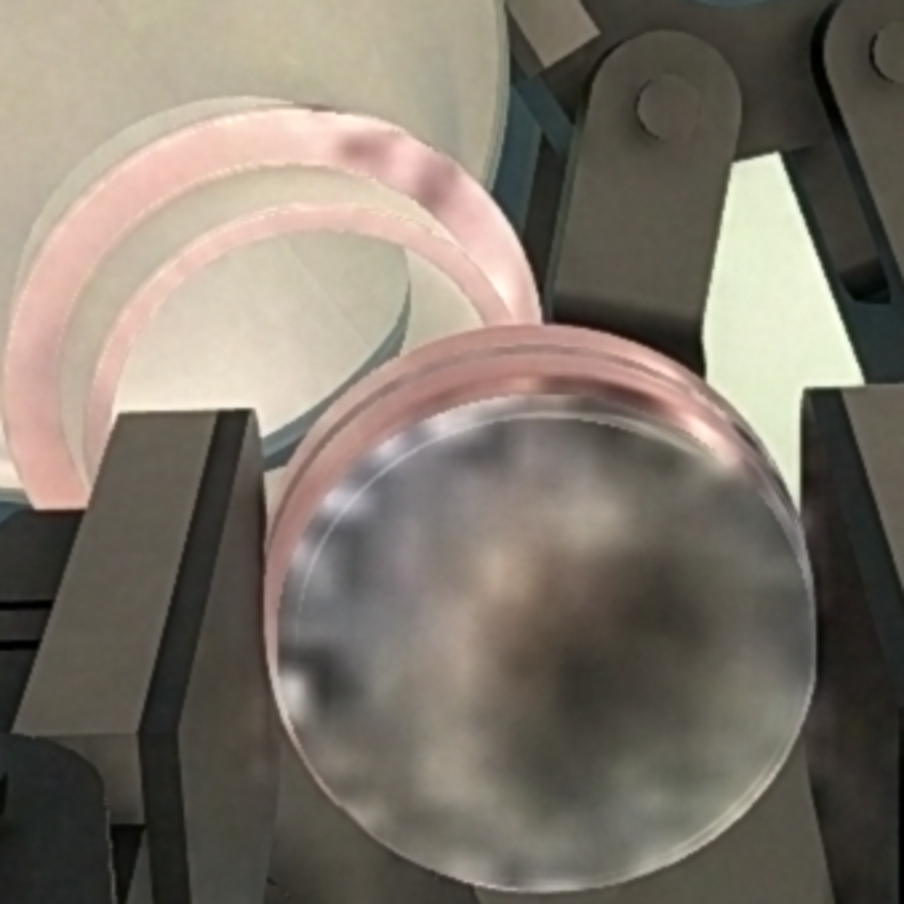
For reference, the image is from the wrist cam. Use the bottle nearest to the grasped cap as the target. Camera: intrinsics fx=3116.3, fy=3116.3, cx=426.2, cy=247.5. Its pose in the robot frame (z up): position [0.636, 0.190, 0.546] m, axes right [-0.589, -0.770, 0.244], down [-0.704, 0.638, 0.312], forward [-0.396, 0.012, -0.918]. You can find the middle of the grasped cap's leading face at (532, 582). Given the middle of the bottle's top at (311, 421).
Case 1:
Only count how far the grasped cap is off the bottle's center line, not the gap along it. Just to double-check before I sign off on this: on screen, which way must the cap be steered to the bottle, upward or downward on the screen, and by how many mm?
Upward, 5.2 mm
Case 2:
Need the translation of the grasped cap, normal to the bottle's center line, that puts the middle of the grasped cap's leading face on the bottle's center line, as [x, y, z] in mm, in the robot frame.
[9.6, 4.1, 0.0]
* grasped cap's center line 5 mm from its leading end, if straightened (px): (559, 623)
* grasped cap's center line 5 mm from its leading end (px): (533, 620)
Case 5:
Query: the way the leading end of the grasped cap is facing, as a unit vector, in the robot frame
[-0.20, -0.19, -0.96]
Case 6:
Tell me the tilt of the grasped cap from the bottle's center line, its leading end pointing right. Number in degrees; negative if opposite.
16
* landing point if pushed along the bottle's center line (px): (472, 492)
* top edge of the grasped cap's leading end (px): (535, 321)
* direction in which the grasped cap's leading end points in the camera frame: [0.03, -0.28, 0.96]
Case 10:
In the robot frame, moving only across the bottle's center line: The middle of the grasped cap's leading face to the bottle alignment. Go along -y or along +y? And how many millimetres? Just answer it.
4.1 mm +y
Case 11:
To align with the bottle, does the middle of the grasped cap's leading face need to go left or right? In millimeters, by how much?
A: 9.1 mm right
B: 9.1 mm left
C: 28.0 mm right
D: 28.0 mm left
B
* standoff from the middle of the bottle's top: 12.1 mm
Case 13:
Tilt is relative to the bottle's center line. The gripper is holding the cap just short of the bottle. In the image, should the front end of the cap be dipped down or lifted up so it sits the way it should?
up
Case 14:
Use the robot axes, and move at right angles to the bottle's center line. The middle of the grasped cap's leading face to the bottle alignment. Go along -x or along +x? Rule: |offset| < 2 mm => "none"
+x
